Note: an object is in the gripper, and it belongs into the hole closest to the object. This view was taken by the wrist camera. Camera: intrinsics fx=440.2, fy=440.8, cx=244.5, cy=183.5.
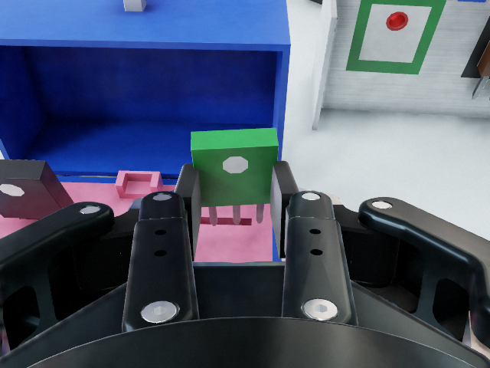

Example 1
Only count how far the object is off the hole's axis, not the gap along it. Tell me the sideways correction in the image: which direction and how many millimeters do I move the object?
Left, 5 mm
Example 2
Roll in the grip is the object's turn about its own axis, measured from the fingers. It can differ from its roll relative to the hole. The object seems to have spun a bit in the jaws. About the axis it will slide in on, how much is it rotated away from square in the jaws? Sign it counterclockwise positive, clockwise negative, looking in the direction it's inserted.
2.5°
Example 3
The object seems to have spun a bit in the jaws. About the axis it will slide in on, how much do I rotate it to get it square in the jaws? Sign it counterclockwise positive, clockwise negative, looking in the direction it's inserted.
-2.5°
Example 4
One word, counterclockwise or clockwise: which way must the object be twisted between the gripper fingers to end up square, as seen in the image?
clockwise
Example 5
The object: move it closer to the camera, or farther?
Farther
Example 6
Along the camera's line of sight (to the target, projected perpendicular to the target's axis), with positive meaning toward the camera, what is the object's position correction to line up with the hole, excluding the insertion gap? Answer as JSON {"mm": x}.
{"mm": -7}
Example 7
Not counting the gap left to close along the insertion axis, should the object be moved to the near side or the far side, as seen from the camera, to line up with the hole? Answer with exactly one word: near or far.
far
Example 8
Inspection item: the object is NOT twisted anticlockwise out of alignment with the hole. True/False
False
